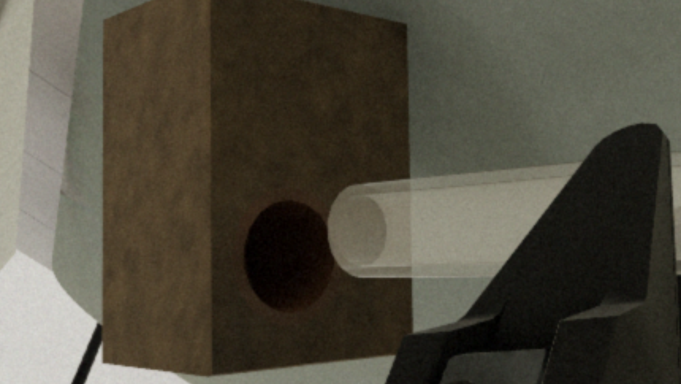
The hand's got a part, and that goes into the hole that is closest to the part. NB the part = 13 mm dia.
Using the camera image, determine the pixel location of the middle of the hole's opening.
[291, 256]

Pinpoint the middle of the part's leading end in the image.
[361, 230]

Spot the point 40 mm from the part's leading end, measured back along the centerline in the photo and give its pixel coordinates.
[616, 216]

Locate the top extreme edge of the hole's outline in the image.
[288, 199]

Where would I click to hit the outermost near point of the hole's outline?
[243, 258]

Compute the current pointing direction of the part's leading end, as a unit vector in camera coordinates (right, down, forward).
[-0.75, 0.06, 0.66]

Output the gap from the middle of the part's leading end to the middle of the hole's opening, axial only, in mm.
7.2 mm

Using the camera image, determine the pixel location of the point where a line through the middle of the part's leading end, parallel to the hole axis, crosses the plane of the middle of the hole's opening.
[328, 232]

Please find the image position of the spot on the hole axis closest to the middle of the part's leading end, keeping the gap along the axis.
[323, 255]

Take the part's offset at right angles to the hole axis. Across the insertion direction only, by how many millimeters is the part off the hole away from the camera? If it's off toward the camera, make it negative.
+6.9 mm

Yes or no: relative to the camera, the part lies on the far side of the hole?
Yes

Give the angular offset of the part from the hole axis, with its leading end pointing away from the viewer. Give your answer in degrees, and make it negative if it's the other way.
-3

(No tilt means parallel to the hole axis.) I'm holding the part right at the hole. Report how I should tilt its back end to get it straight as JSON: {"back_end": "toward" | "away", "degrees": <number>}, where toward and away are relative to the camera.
{"back_end": "toward", "degrees": 3}
